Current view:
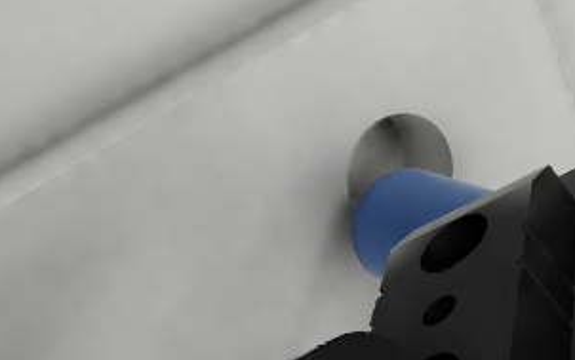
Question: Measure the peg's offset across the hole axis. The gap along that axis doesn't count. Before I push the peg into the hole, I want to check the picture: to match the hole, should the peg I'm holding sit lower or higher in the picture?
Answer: higher
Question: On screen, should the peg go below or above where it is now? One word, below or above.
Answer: above
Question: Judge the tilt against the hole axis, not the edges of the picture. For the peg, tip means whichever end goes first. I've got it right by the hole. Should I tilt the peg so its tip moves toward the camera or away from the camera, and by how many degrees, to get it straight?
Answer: Tip toward the camera, 6°
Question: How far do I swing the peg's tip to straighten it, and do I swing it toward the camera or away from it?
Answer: 6°, toward the camera
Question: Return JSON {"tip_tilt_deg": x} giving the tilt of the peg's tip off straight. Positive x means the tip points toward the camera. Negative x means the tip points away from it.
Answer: {"tip_tilt_deg": -6}
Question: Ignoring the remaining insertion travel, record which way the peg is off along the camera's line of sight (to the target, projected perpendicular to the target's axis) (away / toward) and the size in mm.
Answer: Toward, 1 mm
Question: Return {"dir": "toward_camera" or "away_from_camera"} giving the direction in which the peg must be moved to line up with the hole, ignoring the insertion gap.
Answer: {"dir": "away_from_camera"}
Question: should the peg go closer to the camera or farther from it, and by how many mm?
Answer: farther from the camera, 1 mm
